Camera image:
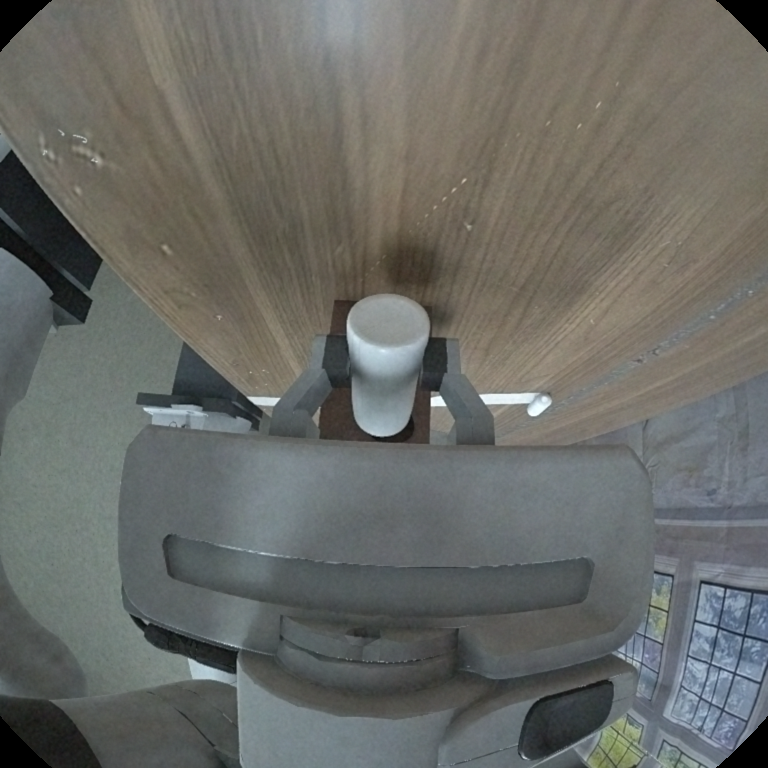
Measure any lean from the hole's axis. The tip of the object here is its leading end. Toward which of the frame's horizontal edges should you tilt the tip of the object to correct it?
Toward the top edge

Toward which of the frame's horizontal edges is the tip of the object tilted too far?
Toward the bottom edge

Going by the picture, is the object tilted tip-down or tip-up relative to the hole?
tip-down

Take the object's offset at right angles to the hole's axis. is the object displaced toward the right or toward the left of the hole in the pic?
toward the left

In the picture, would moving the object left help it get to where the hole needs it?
No
